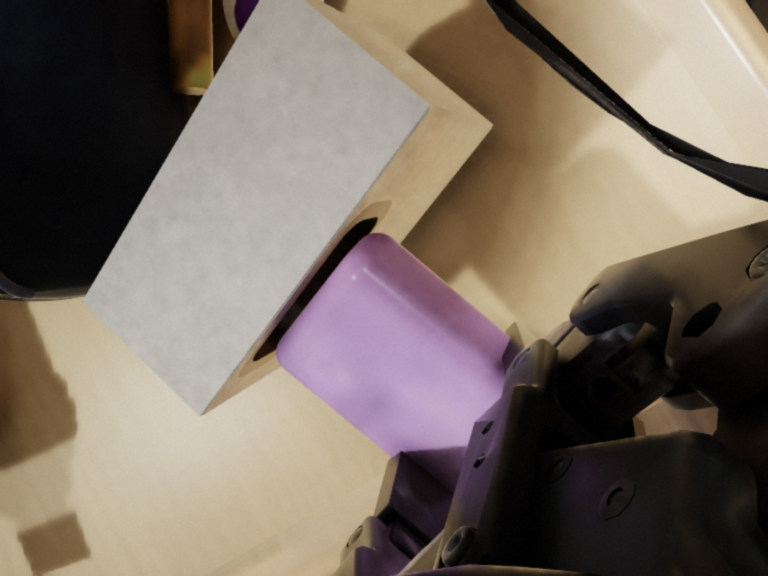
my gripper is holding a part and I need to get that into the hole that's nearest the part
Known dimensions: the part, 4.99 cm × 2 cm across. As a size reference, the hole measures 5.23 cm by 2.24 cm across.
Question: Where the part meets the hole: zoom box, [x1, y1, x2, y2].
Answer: [190, 180, 530, 520]
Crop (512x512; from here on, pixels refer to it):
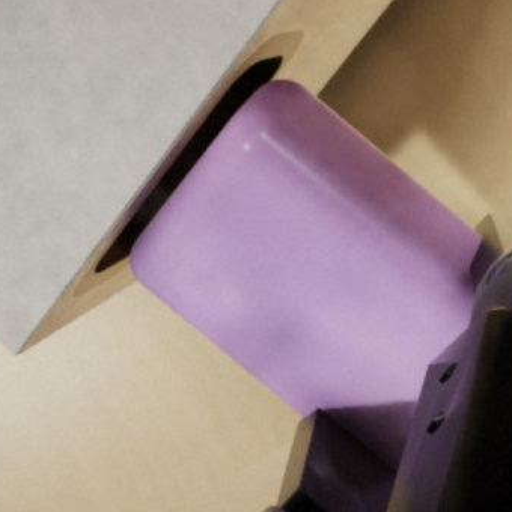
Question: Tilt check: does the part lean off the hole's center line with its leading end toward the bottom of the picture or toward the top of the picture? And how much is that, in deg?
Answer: 3° down
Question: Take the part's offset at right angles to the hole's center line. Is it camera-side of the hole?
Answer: Yes.
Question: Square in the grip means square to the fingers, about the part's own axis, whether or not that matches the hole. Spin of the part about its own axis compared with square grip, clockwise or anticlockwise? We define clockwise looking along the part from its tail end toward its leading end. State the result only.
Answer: Anticlockwise
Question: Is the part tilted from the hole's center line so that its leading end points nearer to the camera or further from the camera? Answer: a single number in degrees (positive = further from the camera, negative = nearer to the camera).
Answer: -10
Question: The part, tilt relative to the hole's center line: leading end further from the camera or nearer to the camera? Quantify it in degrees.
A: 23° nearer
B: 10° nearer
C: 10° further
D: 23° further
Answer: B
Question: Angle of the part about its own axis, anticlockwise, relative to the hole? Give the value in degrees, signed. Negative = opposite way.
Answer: +20
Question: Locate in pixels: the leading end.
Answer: (192, 169)
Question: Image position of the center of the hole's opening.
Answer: (188, 166)
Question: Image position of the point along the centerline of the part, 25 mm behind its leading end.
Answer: (302, 260)
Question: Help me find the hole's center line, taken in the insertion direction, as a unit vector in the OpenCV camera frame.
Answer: [-0.74, -0.66, 0.13]
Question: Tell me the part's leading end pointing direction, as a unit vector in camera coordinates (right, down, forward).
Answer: [-0.77, -0.64, -0.04]
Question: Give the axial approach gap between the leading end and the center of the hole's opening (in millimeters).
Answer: 3
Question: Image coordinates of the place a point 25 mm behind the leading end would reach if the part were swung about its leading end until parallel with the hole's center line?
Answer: (298, 265)
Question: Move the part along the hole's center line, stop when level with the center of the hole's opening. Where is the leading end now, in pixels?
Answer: (181, 158)
